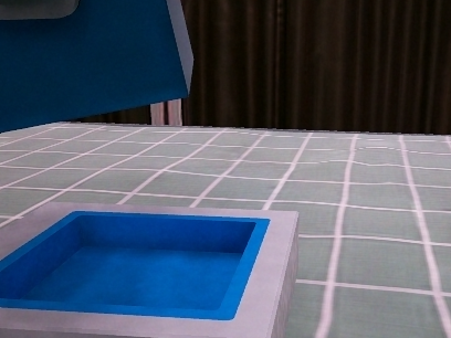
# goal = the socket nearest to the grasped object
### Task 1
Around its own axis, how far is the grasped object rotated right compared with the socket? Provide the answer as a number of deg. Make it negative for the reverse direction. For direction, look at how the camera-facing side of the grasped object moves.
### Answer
12
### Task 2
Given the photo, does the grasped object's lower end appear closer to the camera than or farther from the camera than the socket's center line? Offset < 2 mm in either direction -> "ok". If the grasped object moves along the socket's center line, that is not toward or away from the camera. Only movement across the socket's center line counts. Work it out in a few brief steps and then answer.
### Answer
Leading end at (96, 93), socket at (135, 253)
Gap along the axis ≈ 43.9 mm
Pushed straight in, it lands at (108, 220)
Its miss has a component of 35.1 px farther from the camera
Scale that way ≈ 1.05 px/mm
Offset = 35.1 / 1.05 = 33.4 mm
So: Farther
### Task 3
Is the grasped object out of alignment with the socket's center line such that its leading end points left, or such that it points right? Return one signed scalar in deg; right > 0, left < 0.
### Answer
12
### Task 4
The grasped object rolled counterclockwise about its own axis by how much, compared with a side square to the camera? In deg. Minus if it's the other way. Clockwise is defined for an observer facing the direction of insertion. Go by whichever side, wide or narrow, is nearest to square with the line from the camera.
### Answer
-13
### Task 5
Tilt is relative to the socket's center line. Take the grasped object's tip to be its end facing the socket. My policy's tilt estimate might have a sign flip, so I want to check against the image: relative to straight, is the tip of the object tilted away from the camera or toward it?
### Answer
The tip is tilted away from the camera.
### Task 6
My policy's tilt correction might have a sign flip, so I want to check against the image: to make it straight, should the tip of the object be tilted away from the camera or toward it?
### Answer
The tip should be tilted toward the camera.
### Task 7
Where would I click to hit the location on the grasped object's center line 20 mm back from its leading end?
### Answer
(76, 30)
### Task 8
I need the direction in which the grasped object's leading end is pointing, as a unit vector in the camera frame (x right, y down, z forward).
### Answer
[0.16, 0.89, 0.43]
